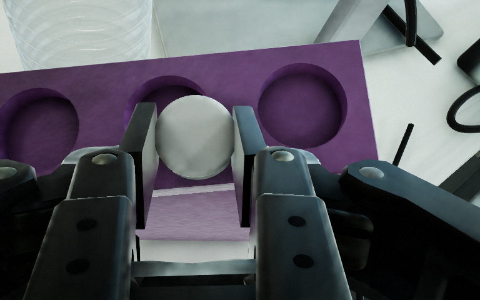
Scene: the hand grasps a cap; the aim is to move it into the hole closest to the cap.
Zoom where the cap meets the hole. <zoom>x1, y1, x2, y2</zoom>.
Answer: <zoom>90, 10, 380, 300</zoom>
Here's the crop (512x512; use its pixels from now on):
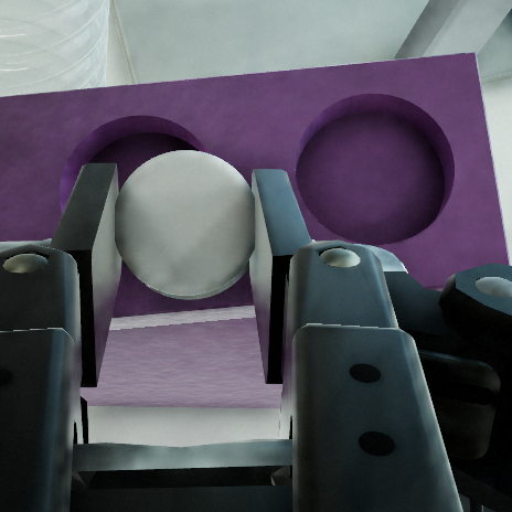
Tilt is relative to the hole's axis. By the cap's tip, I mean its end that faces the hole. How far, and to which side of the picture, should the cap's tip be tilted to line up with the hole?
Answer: 5° to the right
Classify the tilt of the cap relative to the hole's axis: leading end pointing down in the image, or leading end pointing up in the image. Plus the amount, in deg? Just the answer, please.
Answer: 9° up
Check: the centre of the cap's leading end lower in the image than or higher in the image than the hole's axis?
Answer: lower
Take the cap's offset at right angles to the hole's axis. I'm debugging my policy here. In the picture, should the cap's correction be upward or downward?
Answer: Upward
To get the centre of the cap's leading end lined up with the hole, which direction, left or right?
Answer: left
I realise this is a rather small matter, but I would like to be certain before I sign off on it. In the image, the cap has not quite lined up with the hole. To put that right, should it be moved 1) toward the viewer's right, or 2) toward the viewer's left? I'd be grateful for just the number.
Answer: 2
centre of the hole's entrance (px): (137, 189)
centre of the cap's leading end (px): (189, 229)
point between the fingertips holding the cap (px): (187, 220)
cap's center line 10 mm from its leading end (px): (187, 224)
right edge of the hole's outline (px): (216, 188)
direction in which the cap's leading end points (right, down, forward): [-0.06, 0.05, 1.00]
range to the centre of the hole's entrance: 15.7 cm
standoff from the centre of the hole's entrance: 8 mm
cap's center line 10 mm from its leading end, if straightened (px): (182, 215)
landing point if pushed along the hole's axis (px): (195, 239)
